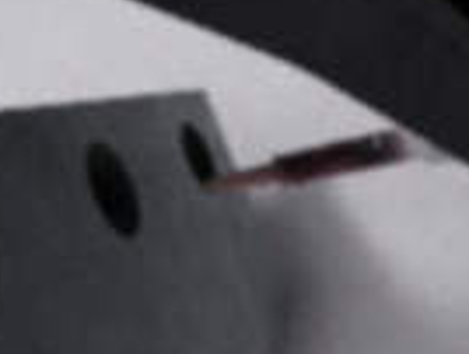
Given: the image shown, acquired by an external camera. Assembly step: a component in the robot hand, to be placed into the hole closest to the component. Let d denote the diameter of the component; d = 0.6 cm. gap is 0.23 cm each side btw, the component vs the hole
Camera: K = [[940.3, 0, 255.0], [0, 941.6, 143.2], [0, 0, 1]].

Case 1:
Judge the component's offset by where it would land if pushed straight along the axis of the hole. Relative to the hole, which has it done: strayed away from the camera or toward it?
away
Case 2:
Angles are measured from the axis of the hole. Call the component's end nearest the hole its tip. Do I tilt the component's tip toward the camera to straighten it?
No.
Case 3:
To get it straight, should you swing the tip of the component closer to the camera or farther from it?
farther
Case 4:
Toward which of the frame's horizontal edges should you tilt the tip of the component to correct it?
Toward the bottom edge
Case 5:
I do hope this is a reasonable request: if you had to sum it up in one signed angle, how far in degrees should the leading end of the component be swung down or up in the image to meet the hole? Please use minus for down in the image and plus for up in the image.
-10°
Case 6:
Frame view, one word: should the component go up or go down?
up
